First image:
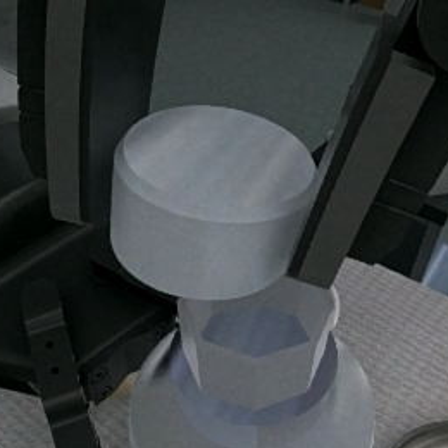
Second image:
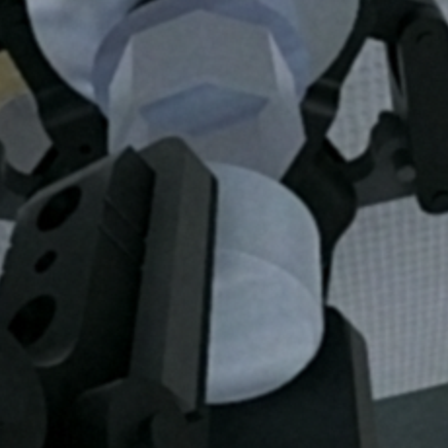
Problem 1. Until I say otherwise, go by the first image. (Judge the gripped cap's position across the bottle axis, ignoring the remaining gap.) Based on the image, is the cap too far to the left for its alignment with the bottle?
Yes
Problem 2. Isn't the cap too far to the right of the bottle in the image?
No
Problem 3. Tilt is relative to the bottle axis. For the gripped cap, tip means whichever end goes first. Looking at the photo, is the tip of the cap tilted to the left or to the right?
To the left.
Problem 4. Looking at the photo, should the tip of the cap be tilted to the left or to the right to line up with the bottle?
To the right.
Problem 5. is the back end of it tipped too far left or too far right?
right
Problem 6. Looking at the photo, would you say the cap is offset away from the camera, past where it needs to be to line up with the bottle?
Yes
